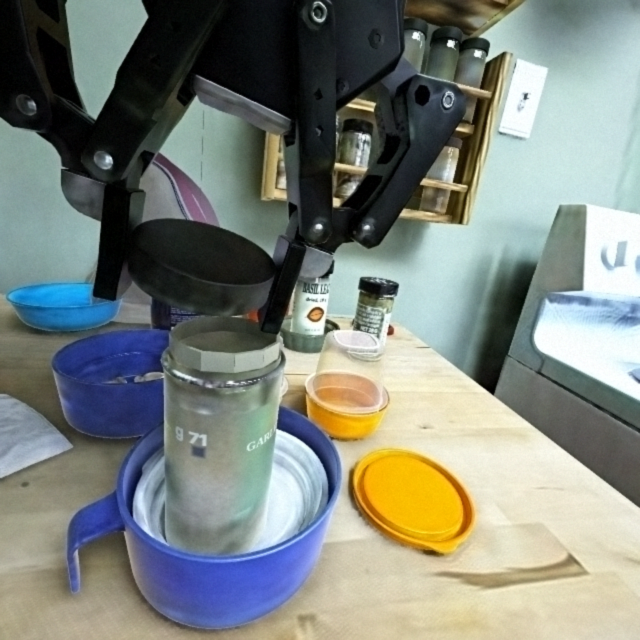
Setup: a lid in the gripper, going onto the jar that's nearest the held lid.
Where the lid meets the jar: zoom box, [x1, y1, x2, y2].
[40, 150, 310, 420]
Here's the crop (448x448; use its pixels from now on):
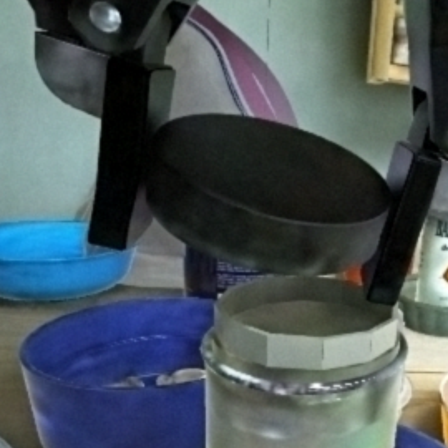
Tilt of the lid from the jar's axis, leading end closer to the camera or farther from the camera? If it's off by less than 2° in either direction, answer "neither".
Farther
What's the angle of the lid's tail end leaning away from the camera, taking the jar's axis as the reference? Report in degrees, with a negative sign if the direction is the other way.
-16.5
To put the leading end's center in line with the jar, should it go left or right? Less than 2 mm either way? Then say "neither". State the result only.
Right
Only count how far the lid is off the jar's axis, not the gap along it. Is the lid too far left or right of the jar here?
left
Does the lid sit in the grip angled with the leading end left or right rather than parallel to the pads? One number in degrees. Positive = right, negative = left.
0.4
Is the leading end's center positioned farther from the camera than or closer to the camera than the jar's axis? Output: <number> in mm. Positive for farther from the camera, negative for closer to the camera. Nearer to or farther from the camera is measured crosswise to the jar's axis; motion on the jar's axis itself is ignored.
-1
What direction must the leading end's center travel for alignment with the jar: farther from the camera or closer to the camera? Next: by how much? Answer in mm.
Farther, 1 mm
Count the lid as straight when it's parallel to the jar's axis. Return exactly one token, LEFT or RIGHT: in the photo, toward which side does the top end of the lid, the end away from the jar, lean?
RIGHT
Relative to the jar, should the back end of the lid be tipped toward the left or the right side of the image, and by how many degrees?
Toward the left side, 10.1 degrees
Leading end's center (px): (272,211)
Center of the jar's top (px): (312,302)
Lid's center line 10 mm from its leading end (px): (281,172)
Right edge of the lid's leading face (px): (377,235)
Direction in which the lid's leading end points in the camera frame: [-0.37, 0.80, 0.48]
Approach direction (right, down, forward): [-0.13, 0.95, 0.29]
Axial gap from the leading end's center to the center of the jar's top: 22 mm
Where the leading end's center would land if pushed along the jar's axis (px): (269,302)
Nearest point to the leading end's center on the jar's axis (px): (316,214)
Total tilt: 19.3°
